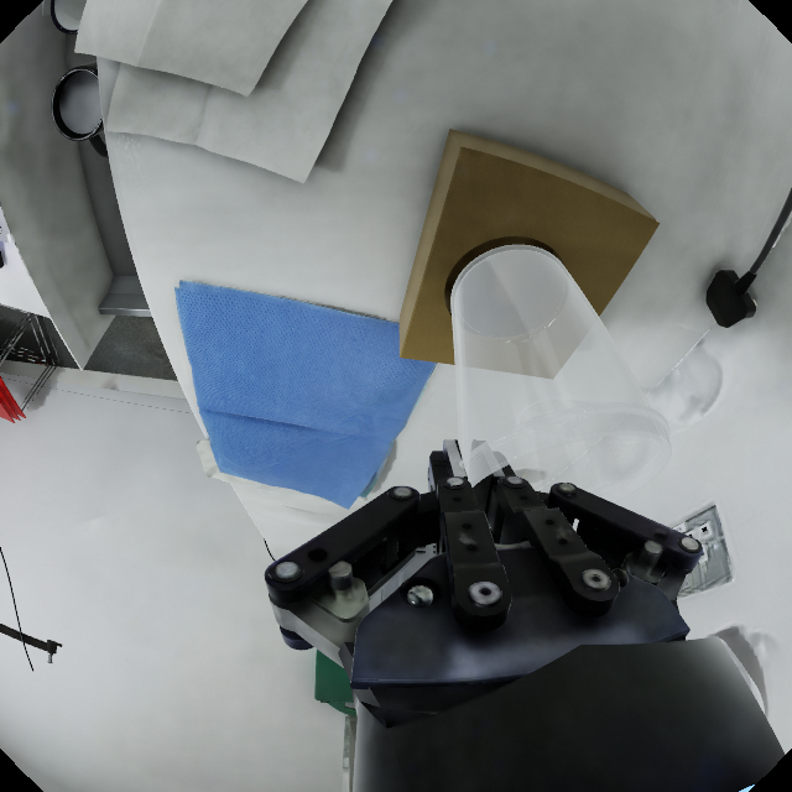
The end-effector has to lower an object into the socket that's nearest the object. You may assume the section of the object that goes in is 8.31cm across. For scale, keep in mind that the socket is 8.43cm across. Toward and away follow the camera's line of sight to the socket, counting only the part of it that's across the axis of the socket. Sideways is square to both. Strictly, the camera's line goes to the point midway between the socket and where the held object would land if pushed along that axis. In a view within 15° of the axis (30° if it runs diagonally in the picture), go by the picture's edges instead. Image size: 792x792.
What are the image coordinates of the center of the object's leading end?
(511, 296)
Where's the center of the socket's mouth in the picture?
(508, 292)
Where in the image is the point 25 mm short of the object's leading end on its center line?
(520, 322)
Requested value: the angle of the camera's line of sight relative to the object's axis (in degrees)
41
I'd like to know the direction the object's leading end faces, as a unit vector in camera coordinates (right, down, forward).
[0.00, -0.80, 0.60]
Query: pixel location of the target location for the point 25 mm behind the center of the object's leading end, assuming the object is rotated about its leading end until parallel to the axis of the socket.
(520, 323)
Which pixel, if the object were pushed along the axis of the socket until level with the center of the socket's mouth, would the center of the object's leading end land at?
(509, 290)
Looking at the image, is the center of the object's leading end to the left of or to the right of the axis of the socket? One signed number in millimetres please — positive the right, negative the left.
+1.1
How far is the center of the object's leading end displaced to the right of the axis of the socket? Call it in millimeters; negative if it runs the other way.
+1.1
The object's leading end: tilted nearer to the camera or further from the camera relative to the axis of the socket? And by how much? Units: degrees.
0 deg
